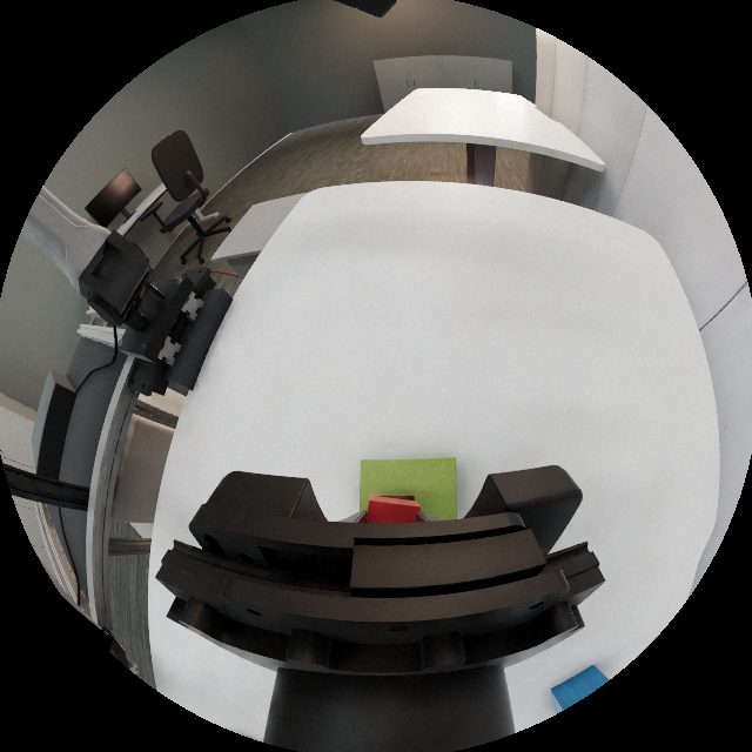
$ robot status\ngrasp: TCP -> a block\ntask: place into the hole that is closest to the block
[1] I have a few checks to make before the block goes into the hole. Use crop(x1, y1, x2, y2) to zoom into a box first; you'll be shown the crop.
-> crop(340, 470, 460, 590)
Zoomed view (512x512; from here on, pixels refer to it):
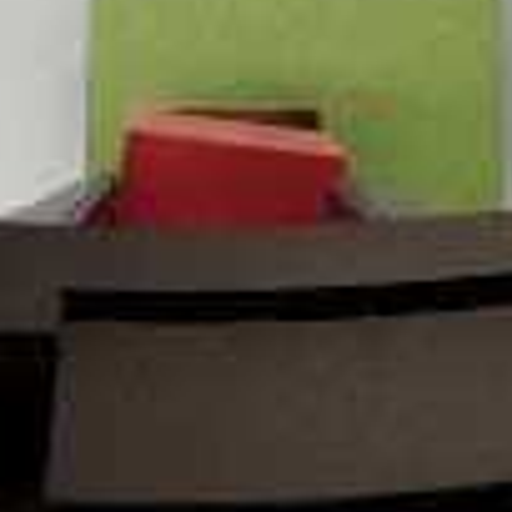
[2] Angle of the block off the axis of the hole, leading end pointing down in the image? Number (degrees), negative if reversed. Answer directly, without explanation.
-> -3
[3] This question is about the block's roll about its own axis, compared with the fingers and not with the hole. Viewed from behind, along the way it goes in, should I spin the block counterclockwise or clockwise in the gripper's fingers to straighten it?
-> counterclockwise
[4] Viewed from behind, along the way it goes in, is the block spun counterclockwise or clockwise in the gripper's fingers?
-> clockwise
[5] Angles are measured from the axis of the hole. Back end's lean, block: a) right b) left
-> a
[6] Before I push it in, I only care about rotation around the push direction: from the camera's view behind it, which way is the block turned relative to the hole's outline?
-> Clockwise
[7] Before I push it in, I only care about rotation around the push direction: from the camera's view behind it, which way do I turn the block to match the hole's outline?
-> Counterclockwise
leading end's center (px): (217, 213)
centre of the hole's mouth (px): (225, 202)
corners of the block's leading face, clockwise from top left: (137, 107), (325, 131), (296, 314), (108, 290)
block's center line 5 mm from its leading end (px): (217, 220)
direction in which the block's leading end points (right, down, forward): [0.05, 0.34, 0.94]
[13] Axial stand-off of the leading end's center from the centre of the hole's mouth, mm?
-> Unclear from nearly end-on: roughly 0 to 15 mm. A look from the side would help.
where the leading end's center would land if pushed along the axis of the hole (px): (226, 204)
